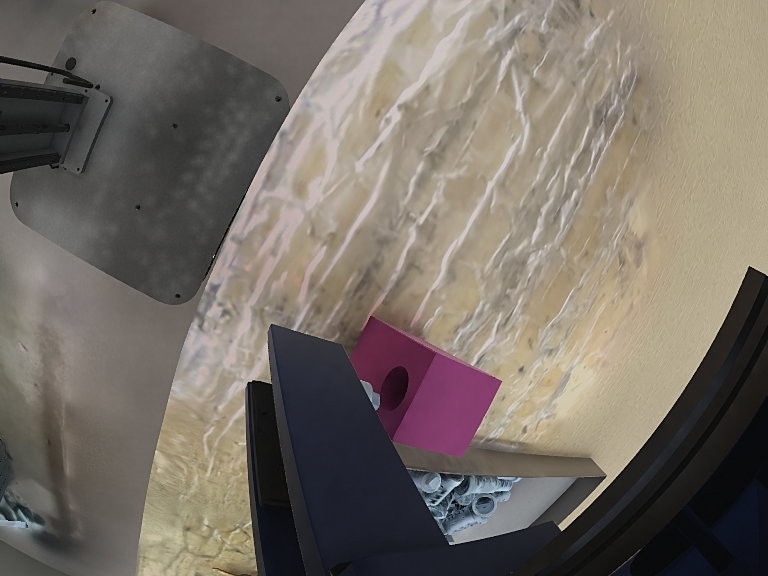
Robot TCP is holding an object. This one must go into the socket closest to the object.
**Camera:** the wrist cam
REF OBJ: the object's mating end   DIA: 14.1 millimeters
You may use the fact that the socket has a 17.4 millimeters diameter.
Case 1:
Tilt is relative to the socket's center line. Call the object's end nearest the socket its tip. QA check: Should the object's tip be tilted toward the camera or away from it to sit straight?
The tip should be tilted 8.0° away from the camera.

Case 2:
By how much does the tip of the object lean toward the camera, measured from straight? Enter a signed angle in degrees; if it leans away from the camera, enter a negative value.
8.0°

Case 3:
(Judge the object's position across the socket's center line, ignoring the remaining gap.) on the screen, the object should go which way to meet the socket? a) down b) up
b

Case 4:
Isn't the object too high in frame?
No

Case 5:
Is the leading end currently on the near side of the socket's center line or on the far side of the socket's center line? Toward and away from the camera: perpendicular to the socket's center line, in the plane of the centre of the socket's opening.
Far side

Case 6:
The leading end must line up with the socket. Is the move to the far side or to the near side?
Near side

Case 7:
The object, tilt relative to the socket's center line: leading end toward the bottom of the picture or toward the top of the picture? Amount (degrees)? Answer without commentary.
Up, 1.6°
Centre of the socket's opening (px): x=393, y=388
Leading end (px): x=375, y=405
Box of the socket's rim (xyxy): [379, 366, 408, 411]
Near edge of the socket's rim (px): x=406, y=392
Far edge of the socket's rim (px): x=382, y=385
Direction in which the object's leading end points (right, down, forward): [0.88, 0.38, 0.28]
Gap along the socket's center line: 4.0 mm
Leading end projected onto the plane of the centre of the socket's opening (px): x=384, y=407
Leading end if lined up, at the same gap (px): x=384, y=385
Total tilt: 8.1°
